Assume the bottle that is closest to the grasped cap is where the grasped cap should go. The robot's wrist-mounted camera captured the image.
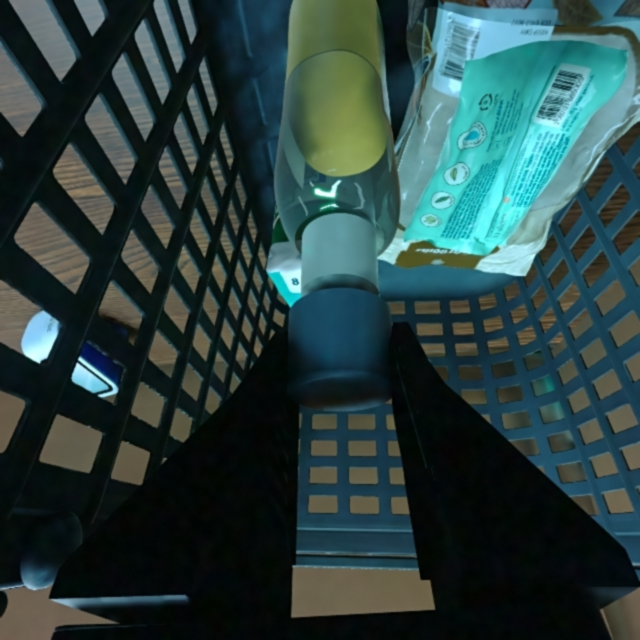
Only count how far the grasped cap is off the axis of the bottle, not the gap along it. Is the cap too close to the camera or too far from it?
Too close
